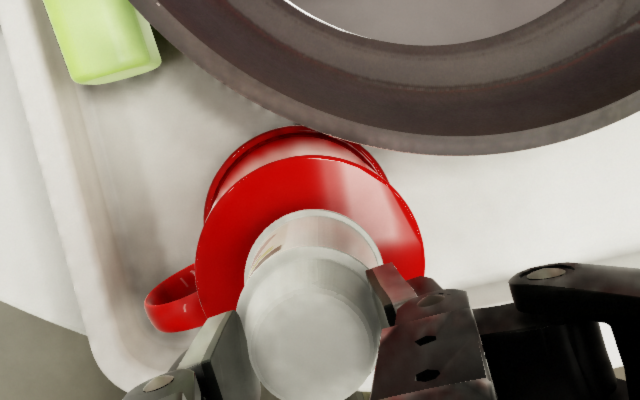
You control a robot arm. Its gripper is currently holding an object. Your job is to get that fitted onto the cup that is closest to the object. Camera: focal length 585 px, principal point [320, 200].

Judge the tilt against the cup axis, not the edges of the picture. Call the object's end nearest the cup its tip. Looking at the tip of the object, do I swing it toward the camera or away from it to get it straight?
Toward

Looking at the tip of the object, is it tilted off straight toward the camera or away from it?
Away

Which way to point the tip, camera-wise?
Toward the camera.

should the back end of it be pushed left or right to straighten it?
right
